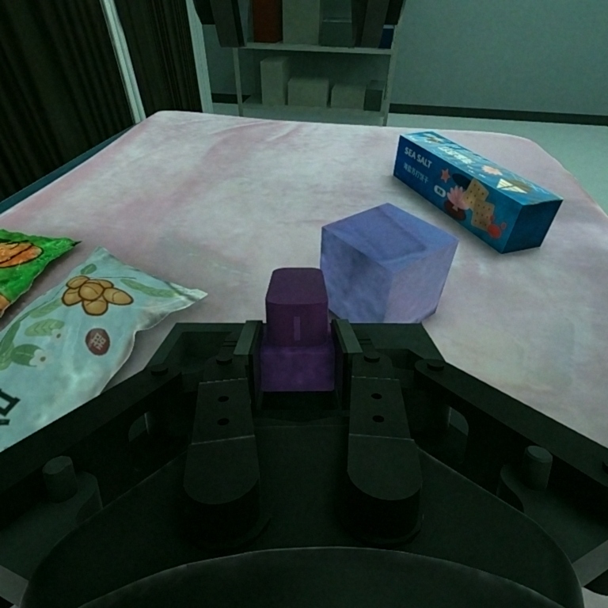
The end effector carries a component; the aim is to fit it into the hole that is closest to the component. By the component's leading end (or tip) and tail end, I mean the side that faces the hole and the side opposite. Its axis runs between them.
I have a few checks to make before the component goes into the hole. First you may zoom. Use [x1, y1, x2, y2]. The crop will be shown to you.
[180, 210, 430, 460]
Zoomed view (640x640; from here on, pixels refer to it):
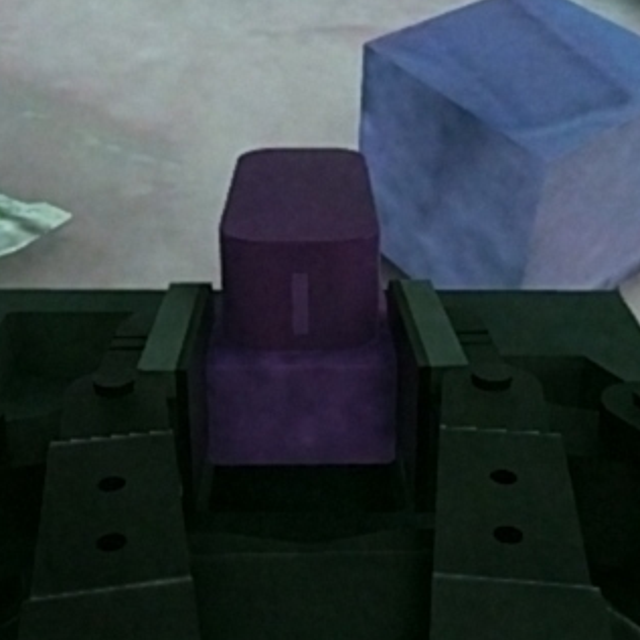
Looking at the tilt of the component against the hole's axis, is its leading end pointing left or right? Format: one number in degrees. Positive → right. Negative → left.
0
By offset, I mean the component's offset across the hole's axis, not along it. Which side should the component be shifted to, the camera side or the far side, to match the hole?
The camera side, 2 mm.
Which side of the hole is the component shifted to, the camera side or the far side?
The far side, 2 mm.
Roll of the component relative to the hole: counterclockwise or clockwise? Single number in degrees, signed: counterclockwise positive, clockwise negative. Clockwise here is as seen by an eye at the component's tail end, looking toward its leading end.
1
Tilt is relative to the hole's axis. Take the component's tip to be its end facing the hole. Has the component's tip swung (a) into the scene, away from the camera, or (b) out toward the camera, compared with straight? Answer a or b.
b
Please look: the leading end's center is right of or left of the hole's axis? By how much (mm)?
0 mm
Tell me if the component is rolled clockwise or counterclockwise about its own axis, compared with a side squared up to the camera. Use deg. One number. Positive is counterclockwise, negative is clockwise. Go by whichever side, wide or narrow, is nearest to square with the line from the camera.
-1
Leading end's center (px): (303, 372)
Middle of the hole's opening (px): (301, 394)
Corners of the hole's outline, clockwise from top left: (226, 311), (381, 312), (406, 512), (188, 511)
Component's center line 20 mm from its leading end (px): (301, 274)
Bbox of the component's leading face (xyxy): [207, 304, 395, 465]
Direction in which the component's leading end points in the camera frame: [0.01, 0.94, 0.34]
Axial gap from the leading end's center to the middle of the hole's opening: 4 mm
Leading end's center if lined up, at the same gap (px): (301, 377)
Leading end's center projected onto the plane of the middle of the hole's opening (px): (303, 389)
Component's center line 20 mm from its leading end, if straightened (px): (302, 277)
